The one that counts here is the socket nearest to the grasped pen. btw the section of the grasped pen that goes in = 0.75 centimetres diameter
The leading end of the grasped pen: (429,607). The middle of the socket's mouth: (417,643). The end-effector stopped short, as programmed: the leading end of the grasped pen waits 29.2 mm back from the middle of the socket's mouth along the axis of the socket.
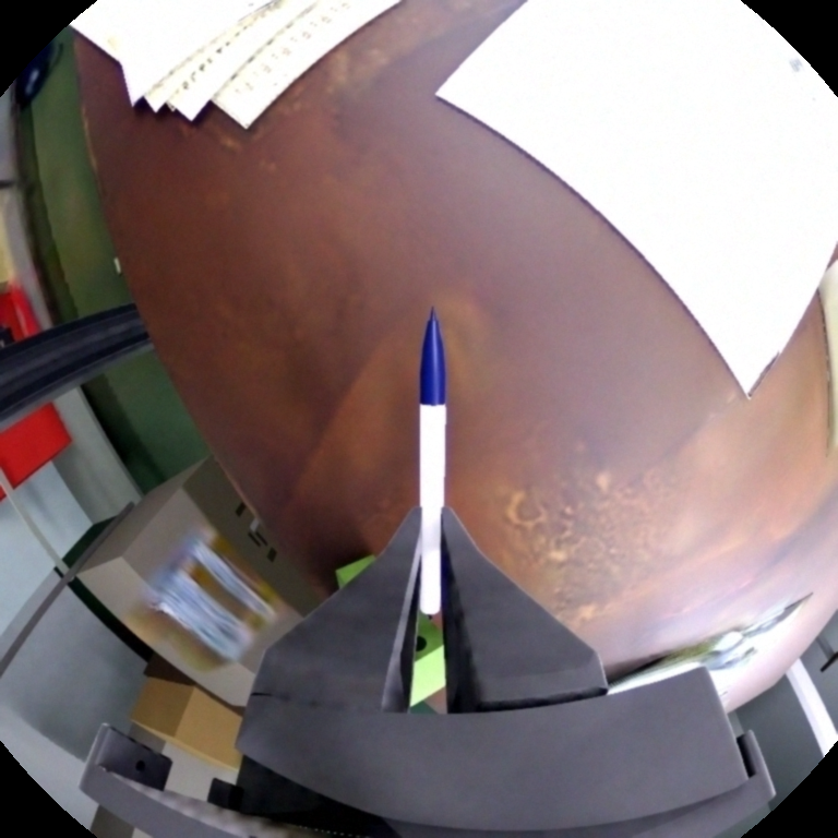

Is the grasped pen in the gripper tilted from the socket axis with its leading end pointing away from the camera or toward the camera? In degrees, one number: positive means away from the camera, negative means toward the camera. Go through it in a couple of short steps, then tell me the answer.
If it were straight, the grasped pen would be seen about 35° from end-on
It's seen about 46° from end-on
Its back end leans 46 - 35 = 11° away from the camera, so its leading end points toward the camera
=> -11

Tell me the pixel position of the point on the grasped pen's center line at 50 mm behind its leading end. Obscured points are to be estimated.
(431,493)

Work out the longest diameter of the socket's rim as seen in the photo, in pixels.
19 px

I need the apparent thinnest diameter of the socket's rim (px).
16 px

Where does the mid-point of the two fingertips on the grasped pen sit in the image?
(431,520)

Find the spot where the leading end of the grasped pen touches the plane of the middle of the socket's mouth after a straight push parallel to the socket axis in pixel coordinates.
(429,643)

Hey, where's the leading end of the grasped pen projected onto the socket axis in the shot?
(416,607)

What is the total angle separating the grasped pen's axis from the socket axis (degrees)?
11°
